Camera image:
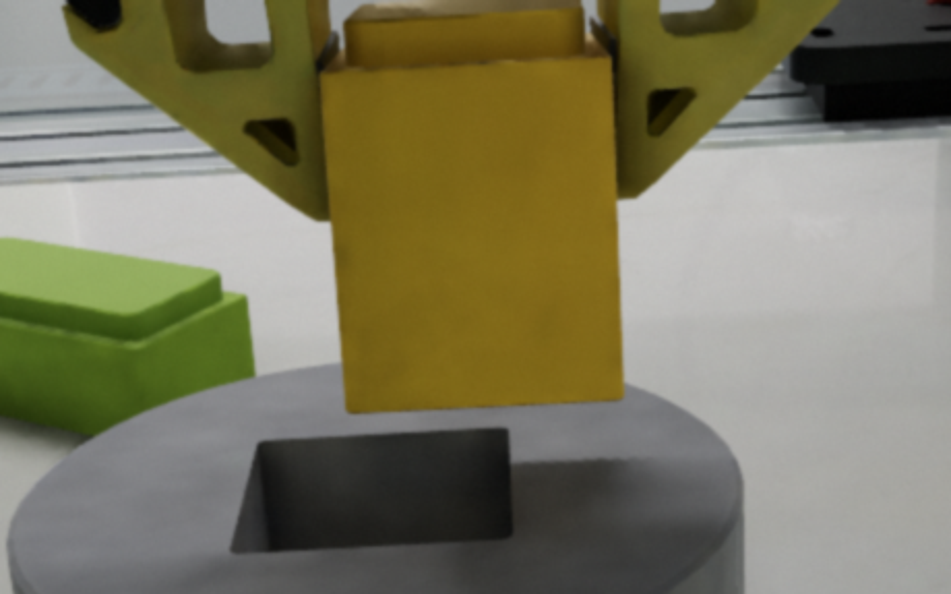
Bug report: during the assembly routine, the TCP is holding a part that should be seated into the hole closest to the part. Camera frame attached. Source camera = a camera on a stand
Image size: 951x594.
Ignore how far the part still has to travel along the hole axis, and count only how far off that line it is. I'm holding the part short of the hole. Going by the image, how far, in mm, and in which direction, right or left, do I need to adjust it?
14.5 mm, left
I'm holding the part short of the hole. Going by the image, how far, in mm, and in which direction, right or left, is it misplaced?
14.5 mm, right
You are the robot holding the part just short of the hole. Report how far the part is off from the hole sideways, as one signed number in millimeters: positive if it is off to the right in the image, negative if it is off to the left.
+14.5 mm
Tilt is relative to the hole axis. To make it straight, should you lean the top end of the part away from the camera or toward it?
toward
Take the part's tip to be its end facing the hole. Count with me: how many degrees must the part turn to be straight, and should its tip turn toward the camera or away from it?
7 degrees, away from the camera.
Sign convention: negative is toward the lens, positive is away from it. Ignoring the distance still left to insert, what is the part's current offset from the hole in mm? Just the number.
-2.9
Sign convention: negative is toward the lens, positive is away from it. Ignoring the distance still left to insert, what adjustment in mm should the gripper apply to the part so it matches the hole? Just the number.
2.9
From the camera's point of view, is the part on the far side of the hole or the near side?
The near side
